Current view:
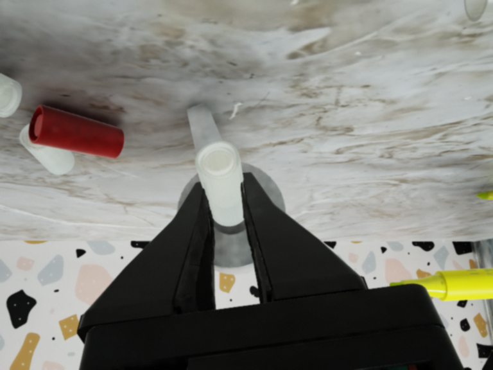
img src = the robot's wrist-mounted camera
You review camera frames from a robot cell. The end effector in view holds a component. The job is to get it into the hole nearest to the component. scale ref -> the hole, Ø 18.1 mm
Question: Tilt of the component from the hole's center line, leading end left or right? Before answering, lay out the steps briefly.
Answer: Leading end at [229, 209]
30 mm back along its center line: [220, 169]
If it were straight, that would be at [224, 189]
The difference has a component of 5.4 px left
At about 2.99 px/mm, that's 5.4 / 2.99 = 1.8 mm
Its back end leans asin(1.8 / 30) = 3° that way, so its leading end points right
Answer: right

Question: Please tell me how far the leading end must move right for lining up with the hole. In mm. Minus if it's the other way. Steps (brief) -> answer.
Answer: Leading end at [229, 209], hole at [231, 212]
Gap along the axis ≈ 7.6 mm
Pushed straight in, it lands at [230, 213]
Its miss has a component of 0.6 px left
Scale that way ≈ 2.4 px/mm
Offset = 0.6 / 2.4 = 0.2 mm
Answer: 0.2

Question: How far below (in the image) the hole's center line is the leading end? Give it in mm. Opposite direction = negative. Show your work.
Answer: Leading end at [229, 209], hole at [231, 212]
Gap along the axis ≈ 7.6 mm
Pushed straight in, it lands at [230, 213]
Its miss has a component of 0.3 px toward the bottom of the picture
Scale that way ≈ 2.36 px/mm
Offset = 0.3 / 2.36 = 0.1 mm
Answer: 0.1

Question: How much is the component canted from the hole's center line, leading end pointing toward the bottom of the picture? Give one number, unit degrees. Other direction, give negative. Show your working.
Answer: Leading end at [229, 209]
30 mm back along its center line: [220, 169]
If it were straight, that would be at [224, 189]
The difference has a component of 21.0 px toward the top of the picture
At about 2.87 px/mm, that's 21.0 / 2.87 = 7.3 mm
Its back end leans asin(7.3 / 30) = 14° that way, so its leading end points toward the bottom of the picture
Answer: 14

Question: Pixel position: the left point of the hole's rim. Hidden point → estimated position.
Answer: [209, 213]

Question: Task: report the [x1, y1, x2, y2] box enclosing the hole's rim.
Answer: [209, 192, 252, 234]

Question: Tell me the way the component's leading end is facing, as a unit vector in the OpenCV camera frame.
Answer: [0.07, 0.50, 0.86]
